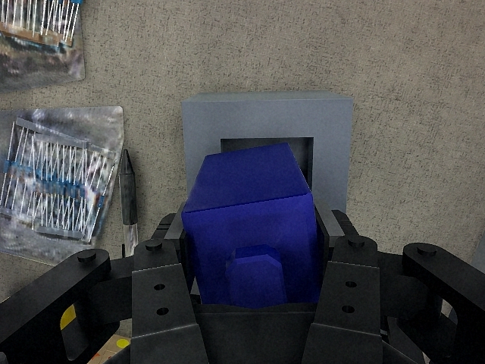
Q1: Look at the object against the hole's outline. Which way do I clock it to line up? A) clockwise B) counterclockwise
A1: A
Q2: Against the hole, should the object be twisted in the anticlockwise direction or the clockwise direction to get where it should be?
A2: clockwise
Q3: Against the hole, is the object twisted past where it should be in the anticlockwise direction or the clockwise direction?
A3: anticlockwise
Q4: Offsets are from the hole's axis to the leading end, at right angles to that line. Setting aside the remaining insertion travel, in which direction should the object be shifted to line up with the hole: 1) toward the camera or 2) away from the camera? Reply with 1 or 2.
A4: 1
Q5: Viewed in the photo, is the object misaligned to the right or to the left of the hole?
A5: Left
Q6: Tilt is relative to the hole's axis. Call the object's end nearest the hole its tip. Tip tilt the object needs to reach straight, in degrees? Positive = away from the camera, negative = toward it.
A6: +2°
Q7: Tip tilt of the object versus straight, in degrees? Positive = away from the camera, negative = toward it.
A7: -2°
